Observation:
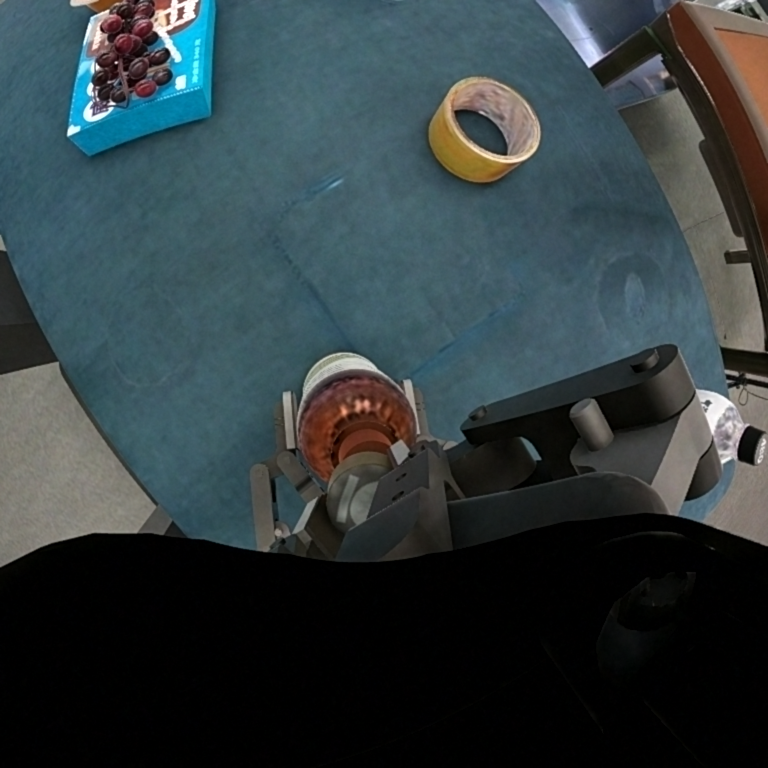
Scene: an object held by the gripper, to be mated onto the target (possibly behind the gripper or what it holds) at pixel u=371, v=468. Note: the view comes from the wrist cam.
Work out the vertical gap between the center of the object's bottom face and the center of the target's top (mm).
15.3 mm
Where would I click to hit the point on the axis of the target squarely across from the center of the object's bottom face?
(376, 484)
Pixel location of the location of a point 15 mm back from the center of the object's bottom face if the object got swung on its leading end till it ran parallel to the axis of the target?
(374, 509)
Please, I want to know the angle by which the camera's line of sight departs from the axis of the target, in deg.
24°
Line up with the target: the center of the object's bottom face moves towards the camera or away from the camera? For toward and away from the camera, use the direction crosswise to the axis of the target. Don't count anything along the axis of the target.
towards
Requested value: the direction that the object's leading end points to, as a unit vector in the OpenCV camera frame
[-0.05, -0.02, 1.00]
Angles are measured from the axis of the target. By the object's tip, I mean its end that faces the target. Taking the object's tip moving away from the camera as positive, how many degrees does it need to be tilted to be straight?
-11°
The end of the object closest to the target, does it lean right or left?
It leans right.
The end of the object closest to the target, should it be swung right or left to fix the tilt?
It should be swung left.
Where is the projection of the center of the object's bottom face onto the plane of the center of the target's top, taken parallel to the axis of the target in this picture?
(364, 474)
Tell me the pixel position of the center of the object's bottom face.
(369, 490)
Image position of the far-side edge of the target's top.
(379, 494)
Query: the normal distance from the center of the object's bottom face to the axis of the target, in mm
3.9 mm
